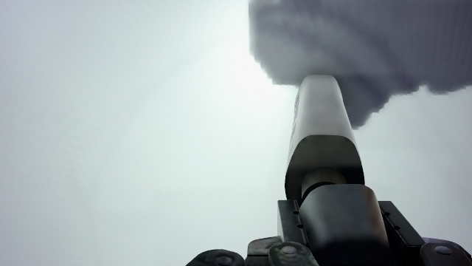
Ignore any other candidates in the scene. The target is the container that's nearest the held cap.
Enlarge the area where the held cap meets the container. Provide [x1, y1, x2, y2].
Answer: [250, 96, 420, 266]
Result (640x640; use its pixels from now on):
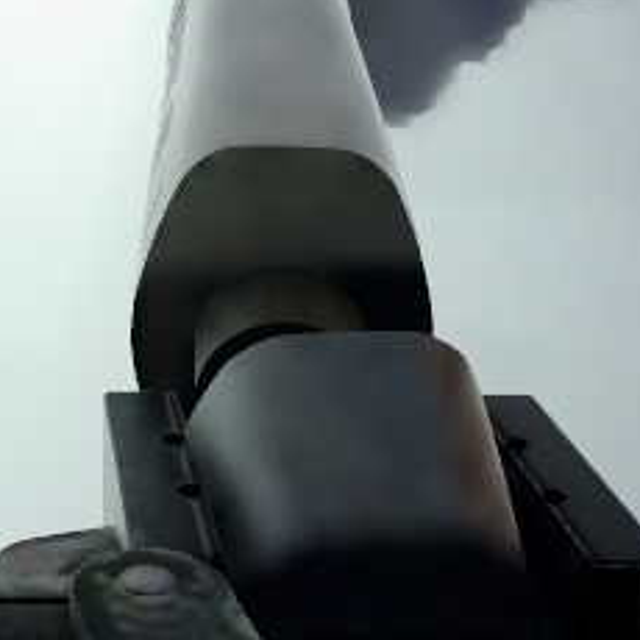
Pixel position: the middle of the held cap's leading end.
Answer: (325, 496)
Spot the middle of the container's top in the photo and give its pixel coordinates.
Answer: (284, 402)
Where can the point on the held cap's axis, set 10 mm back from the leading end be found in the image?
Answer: (344, 582)
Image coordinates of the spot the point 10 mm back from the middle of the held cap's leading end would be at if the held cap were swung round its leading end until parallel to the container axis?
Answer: (333, 560)
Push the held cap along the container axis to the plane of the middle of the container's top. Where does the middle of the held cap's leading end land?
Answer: (320, 451)
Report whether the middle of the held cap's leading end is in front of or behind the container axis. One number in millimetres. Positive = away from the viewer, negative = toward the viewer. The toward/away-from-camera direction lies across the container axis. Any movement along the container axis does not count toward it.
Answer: 6
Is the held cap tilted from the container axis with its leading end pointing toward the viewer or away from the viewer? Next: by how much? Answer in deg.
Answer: 17.0 deg toward
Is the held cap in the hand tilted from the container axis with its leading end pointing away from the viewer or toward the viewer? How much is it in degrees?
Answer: 17.0 deg toward
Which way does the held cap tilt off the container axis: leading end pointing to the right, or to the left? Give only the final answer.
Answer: left
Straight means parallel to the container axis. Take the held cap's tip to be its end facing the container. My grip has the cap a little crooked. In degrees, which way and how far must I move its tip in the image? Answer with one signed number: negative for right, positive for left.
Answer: -4.7°
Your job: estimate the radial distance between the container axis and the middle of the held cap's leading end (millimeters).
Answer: 7
